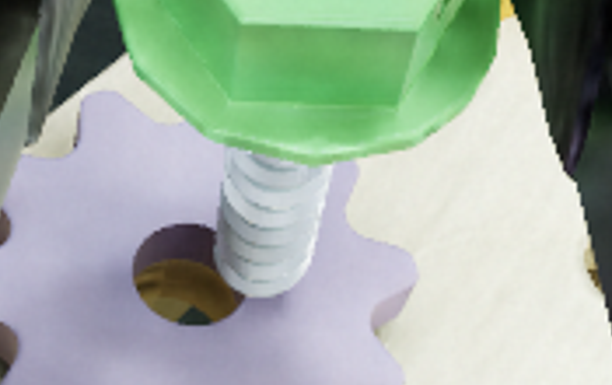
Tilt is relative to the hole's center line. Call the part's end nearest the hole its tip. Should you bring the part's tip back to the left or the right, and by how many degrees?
The left, 4.7°
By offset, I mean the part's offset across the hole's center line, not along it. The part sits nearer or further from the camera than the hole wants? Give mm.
Further, 3.2 mm.
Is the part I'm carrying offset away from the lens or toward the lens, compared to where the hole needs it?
It's offset away from the lens.
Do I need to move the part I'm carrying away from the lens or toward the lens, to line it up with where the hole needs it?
I need to move it toward the lens.
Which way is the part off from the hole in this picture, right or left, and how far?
Right, 7.0 mm
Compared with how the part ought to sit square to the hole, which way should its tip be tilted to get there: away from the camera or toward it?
Toward it
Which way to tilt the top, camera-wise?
Away from the camera.
